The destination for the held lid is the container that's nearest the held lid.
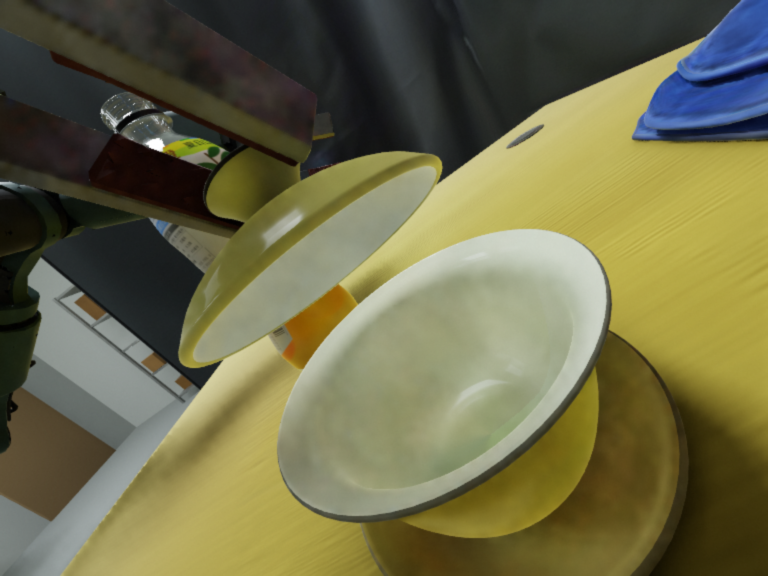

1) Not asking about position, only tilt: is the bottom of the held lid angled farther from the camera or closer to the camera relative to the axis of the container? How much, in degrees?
19° closer
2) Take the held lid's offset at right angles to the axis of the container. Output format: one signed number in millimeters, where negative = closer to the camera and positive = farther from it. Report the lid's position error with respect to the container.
4.7
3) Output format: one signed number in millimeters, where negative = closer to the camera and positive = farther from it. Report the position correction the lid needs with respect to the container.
-4.7
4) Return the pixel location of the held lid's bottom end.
[330, 270]
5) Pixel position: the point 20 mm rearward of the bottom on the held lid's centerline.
[281, 211]
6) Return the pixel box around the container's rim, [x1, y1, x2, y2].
[284, 232, 598, 506]
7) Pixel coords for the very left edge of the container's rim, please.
[283, 429]
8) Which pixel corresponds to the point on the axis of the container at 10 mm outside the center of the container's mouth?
[389, 300]
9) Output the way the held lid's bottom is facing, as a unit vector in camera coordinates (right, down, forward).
[0.64, 0.77, 0.00]
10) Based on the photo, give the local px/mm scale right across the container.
3.6
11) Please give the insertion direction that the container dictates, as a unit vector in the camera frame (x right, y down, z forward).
[0.57, 0.75, 0.32]
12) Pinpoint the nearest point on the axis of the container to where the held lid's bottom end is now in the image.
[355, 255]
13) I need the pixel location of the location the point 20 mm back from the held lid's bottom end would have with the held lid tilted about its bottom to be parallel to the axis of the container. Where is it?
[277, 205]
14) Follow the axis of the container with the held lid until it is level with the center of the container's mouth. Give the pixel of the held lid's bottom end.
[385, 337]
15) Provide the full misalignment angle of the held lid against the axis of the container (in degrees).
19
